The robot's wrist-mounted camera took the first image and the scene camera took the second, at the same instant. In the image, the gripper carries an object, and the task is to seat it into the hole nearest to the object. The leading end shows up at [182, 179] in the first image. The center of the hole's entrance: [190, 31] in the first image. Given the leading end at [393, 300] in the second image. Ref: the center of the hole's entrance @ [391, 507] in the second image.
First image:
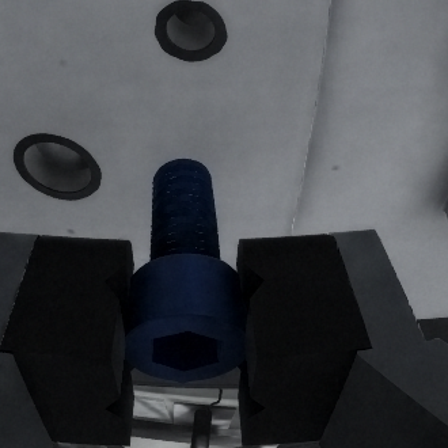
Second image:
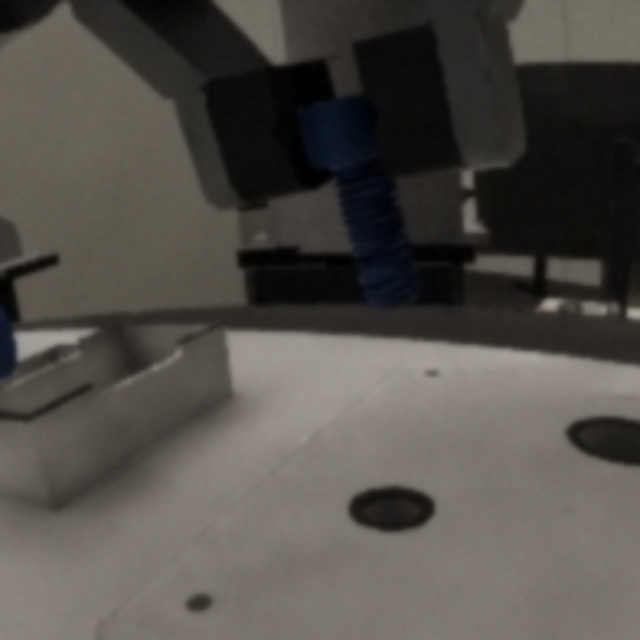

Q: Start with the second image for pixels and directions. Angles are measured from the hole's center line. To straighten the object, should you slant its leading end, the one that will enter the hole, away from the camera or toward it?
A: toward

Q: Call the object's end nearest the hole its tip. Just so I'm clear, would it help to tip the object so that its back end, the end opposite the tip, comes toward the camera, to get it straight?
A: No
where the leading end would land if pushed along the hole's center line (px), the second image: [398, 483]
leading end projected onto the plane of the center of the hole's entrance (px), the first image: [199, 66]
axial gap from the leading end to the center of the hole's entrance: 28.8 mm
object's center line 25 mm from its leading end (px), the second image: [352, 124]
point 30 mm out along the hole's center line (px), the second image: [384, 303]
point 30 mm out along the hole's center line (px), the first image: [167, 146]

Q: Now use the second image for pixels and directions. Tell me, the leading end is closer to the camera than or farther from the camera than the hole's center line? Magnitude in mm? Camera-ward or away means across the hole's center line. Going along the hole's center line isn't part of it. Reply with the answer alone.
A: farther, 7.4 mm

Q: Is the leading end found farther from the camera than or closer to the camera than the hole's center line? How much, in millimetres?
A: farther, 7.4 mm
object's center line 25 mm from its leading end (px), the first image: [185, 323]

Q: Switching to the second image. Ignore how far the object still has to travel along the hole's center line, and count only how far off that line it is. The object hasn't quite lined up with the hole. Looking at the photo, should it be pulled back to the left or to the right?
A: It should be pulled back to the left.

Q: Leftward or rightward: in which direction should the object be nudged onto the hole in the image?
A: Leftward
